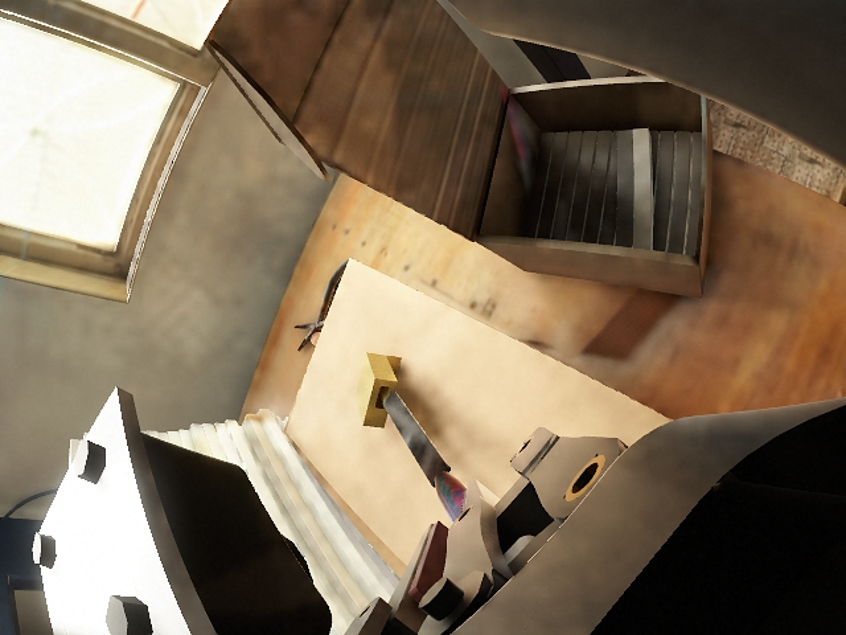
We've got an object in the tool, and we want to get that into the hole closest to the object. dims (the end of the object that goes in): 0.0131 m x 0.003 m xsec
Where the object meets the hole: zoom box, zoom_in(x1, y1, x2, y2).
zoom_in(300, 350, 440, 490)
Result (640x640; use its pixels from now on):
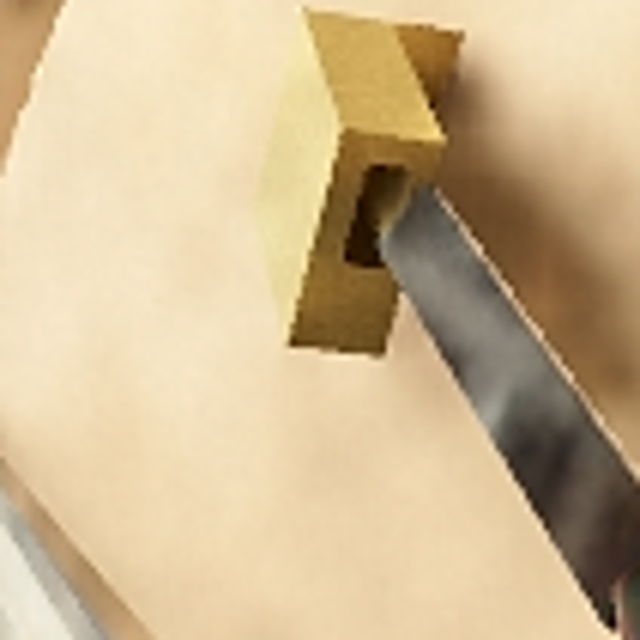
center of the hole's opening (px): (378, 217)
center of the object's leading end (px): (406, 216)
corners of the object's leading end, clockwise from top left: (424, 177), (440, 187), (388, 254), (373, 245)
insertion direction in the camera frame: [-0.26, -0.31, 0.91]
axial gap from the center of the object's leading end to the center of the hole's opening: 1 mm
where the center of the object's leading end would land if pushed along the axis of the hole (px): (405, 213)

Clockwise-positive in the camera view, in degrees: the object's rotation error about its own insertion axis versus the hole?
25°

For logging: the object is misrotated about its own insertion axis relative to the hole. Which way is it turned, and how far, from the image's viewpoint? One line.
clockwise 25 degrees

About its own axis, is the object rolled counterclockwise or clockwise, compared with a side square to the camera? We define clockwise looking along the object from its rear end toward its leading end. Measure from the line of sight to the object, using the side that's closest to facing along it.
counterclockwise

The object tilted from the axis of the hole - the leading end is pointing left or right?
left

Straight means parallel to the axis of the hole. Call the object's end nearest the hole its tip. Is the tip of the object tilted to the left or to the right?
The tip is tilted to the left.

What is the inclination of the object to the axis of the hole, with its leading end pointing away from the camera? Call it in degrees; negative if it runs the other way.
+5
